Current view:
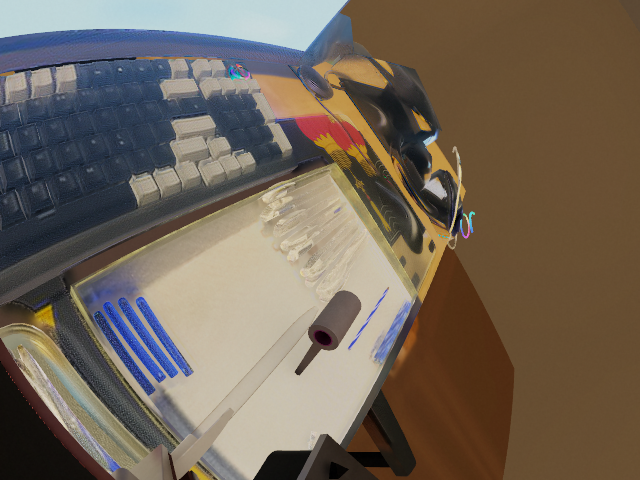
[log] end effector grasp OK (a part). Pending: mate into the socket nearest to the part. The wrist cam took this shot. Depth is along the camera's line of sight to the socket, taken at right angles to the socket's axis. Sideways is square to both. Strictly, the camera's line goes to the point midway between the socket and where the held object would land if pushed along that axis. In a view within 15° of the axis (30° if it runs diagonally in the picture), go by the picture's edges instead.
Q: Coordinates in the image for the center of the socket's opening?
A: (322, 338)
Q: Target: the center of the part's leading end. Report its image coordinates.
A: (316, 308)
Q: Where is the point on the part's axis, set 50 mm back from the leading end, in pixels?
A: (264, 367)
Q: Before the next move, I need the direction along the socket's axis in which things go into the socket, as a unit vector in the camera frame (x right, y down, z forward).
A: [0.45, -0.42, 0.79]
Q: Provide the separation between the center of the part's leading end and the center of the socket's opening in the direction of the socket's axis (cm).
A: 0.19 cm
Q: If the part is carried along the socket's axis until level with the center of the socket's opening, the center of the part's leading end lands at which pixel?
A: (317, 306)
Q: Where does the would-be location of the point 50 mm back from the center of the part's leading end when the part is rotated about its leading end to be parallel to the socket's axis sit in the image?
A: (268, 365)
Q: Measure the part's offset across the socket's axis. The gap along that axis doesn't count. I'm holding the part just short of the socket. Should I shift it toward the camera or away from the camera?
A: I should shift it away from the camera.
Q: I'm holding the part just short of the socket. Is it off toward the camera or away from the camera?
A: It's off toward the camera.
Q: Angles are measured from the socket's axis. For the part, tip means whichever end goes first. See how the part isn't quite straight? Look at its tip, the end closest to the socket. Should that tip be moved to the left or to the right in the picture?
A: Left
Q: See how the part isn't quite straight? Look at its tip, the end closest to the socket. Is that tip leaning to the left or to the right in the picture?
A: Right
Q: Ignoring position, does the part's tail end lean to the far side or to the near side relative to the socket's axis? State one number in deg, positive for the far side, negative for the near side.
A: 6
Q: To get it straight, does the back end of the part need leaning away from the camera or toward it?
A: Toward the camera
